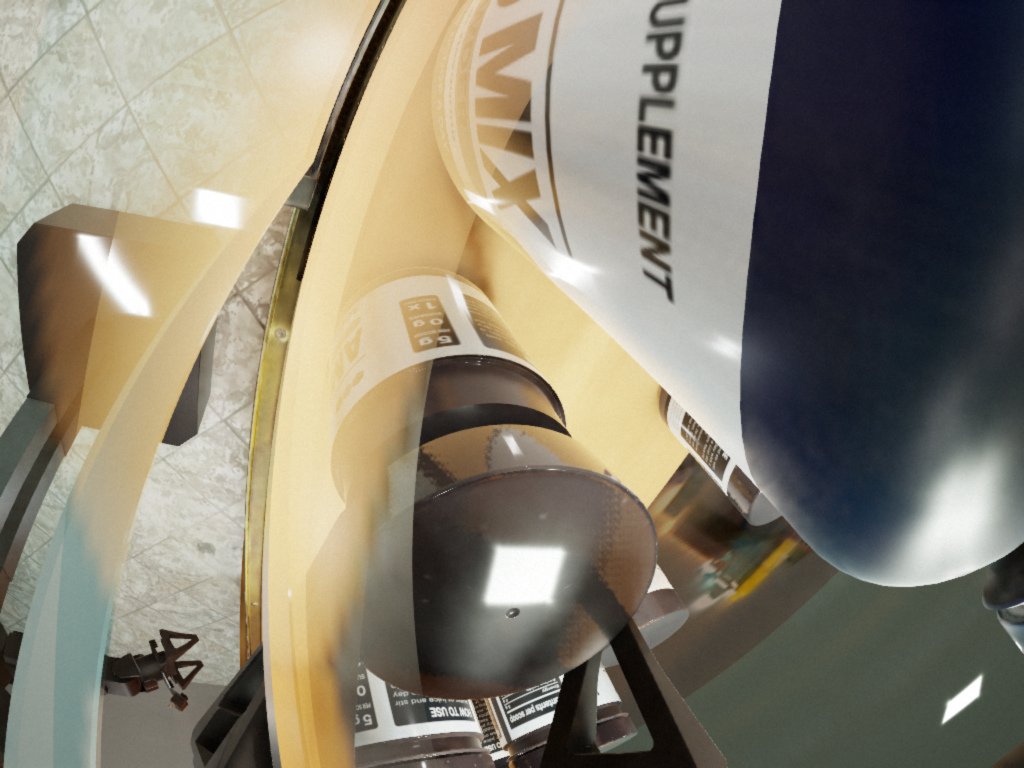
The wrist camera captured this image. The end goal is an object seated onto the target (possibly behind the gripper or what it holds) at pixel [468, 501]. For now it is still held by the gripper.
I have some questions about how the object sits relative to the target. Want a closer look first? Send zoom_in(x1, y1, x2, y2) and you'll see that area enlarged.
zoom_in(50, 180, 570, 700)
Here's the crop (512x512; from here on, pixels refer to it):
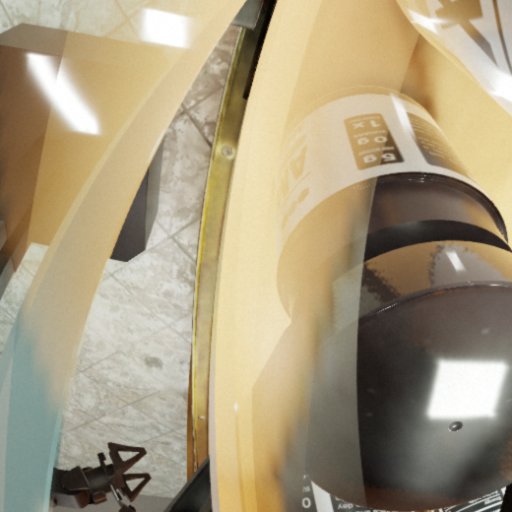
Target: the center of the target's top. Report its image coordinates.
(412, 316)
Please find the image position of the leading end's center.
(432, 371)
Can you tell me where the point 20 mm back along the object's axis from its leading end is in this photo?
(450, 415)
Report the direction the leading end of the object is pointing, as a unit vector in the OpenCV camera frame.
[-0.29, -0.33, 0.90]
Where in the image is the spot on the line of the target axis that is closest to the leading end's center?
(431, 369)
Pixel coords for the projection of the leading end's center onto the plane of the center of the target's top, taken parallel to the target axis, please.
(413, 318)
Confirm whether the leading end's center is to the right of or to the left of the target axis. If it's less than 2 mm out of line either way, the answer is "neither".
neither
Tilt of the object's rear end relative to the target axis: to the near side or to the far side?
near side
